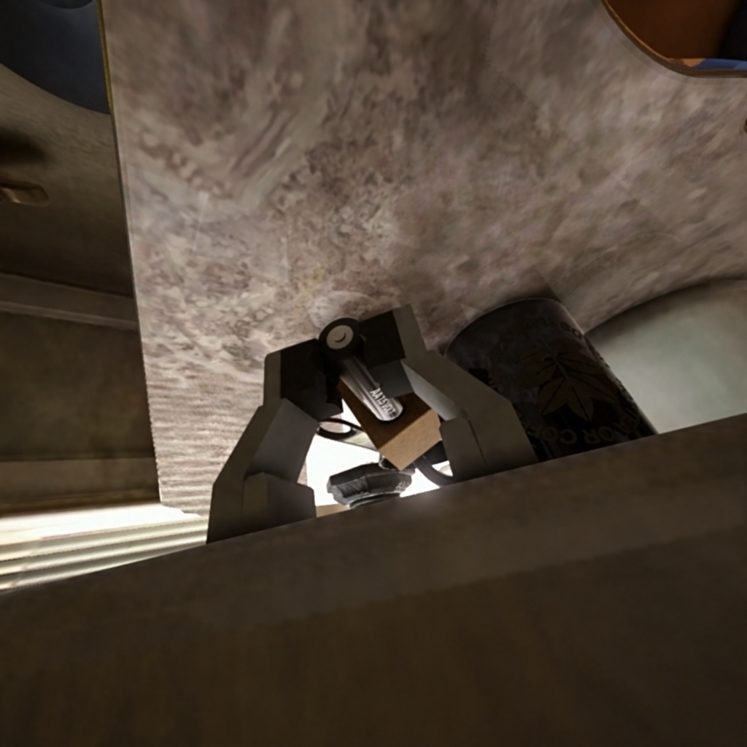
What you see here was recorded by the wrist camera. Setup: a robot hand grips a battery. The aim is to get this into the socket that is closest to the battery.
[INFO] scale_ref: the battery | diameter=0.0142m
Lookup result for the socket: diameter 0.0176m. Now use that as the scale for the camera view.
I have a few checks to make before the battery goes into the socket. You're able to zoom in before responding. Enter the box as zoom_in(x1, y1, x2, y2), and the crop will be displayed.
zoom_in(330, 340, 450, 460)
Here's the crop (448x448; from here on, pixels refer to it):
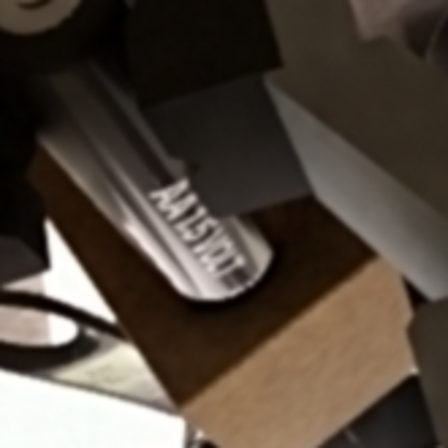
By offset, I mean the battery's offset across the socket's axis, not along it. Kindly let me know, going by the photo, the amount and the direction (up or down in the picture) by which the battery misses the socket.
Down, 1 mm
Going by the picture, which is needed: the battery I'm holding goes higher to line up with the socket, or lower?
higher
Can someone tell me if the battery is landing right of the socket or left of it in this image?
It's landing right of it.
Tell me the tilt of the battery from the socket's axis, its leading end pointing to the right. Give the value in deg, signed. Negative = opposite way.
1
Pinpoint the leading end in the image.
(215, 240)
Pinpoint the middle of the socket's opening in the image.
(210, 237)
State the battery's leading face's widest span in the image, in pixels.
128
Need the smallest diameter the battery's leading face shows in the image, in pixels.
115
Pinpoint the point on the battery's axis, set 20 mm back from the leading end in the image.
(160, 162)
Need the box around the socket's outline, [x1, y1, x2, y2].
[137, 167, 286, 312]
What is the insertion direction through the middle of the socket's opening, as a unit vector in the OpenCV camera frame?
[0.29, 0.46, 0.84]
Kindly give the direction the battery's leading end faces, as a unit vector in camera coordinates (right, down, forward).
[0.30, 0.46, 0.84]
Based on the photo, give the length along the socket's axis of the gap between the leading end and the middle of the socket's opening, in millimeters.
2
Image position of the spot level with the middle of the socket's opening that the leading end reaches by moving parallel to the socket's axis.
(220, 247)
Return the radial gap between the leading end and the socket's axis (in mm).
2
